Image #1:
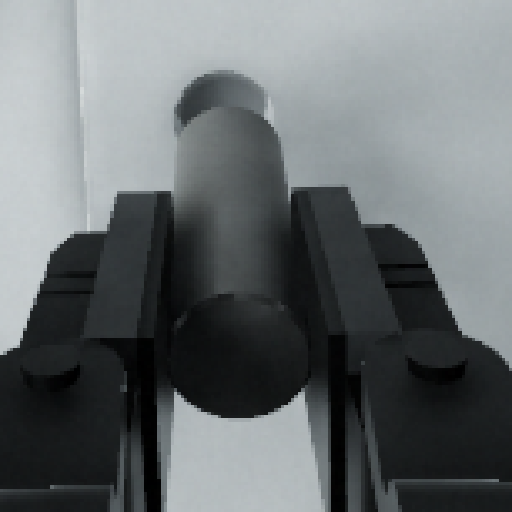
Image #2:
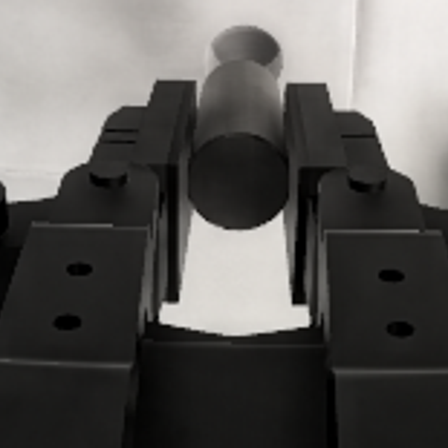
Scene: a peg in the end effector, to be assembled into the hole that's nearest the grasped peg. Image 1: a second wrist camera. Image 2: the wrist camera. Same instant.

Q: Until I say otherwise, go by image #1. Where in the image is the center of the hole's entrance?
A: (223, 120)
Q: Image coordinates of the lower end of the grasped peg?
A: (228, 153)
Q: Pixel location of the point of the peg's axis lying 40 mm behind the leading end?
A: (236, 309)
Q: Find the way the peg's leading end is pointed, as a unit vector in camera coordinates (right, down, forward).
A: [0.01, -0.31, 0.95]
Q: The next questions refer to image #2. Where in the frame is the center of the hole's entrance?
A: (243, 61)
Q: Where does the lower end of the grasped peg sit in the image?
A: (240, 97)
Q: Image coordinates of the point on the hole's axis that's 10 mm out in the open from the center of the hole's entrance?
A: (242, 79)
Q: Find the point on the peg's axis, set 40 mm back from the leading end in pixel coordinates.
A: (238, 163)
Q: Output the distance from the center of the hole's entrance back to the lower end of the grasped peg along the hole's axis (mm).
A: 19.3 mm
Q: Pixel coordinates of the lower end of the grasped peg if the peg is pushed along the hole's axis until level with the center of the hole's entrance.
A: (243, 60)
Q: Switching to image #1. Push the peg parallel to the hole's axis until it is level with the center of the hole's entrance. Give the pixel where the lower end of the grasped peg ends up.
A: (223, 120)
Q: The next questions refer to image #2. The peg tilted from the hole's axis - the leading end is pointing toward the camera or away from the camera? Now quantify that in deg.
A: away, 10 degrees
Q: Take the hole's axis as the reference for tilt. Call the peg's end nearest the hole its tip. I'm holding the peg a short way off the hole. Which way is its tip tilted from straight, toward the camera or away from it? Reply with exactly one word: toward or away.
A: away
